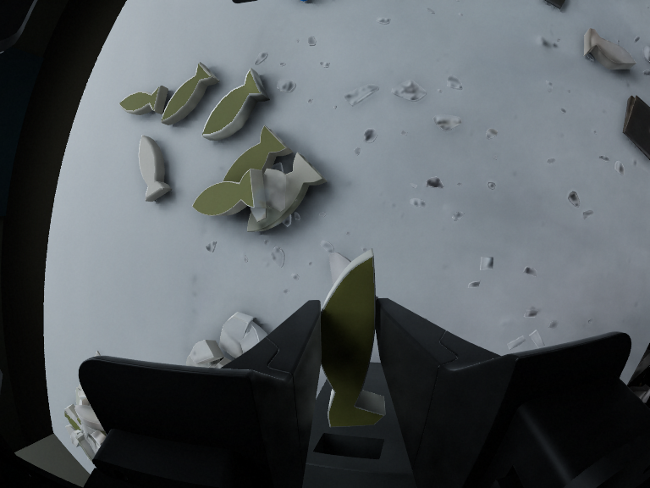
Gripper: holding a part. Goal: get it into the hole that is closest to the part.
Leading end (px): (352, 418)
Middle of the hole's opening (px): (349, 445)
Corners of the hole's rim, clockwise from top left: (321, 432), (384, 438), (381, 459), (313, 452)
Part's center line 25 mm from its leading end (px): (354, 359)
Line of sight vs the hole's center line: 52°
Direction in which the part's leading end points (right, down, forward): [0.01, 1.00, 0.08]
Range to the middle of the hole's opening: 13.5 cm
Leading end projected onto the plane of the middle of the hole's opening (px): (351, 446)

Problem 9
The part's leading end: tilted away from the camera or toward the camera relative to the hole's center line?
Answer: Away

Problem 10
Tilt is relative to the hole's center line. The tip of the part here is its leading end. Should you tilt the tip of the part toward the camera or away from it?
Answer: toward

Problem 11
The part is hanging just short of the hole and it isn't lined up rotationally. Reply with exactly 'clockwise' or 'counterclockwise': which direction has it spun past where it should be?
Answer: counterclockwise

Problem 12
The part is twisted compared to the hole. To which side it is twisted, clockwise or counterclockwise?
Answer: Counterclockwise

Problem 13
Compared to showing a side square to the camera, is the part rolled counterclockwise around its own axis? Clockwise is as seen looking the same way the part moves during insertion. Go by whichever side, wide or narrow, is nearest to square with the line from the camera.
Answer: Yes

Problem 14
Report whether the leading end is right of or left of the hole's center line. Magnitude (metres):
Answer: 0.001 m right

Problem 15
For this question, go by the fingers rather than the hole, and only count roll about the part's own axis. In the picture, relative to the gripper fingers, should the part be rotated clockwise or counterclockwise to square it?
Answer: It should be rotated counterclockwise.

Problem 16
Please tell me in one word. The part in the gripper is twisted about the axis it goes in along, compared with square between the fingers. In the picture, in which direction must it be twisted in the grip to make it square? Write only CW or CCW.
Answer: CCW
